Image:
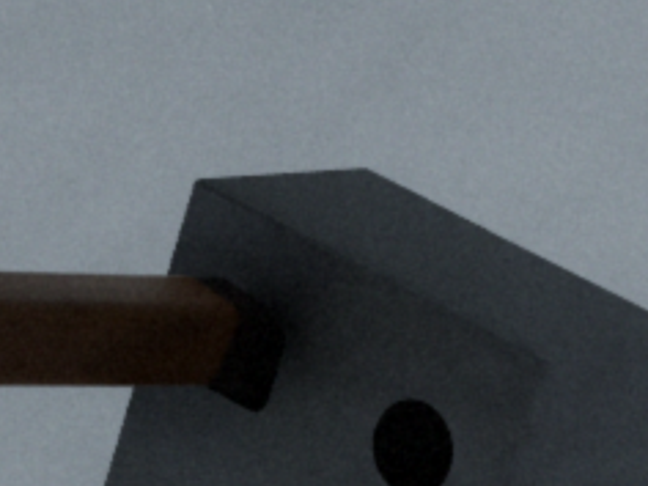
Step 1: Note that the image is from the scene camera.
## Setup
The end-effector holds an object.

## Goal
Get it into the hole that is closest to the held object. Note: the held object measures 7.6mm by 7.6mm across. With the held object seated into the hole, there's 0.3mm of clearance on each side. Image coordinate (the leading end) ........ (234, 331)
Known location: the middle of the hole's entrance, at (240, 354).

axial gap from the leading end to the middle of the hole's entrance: 1.8 mm

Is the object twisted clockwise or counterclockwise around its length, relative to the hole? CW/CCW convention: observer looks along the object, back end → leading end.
clockwise
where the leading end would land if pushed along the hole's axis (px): (247, 329)
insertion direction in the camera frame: [0.61, -0.08, 0.79]

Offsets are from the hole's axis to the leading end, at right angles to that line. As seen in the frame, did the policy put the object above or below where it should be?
Above

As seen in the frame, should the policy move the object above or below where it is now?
Below
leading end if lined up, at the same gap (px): (227, 356)

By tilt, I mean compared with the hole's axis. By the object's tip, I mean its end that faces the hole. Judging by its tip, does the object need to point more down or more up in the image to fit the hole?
up

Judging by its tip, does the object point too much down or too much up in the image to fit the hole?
down
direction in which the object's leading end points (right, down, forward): [0.60, -0.01, 0.80]

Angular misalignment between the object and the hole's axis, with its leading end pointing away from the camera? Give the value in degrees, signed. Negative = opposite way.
1.2
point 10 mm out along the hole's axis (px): (166, 363)

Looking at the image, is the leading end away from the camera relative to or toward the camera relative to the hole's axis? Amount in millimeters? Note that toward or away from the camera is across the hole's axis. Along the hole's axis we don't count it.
toward, 1.0 mm
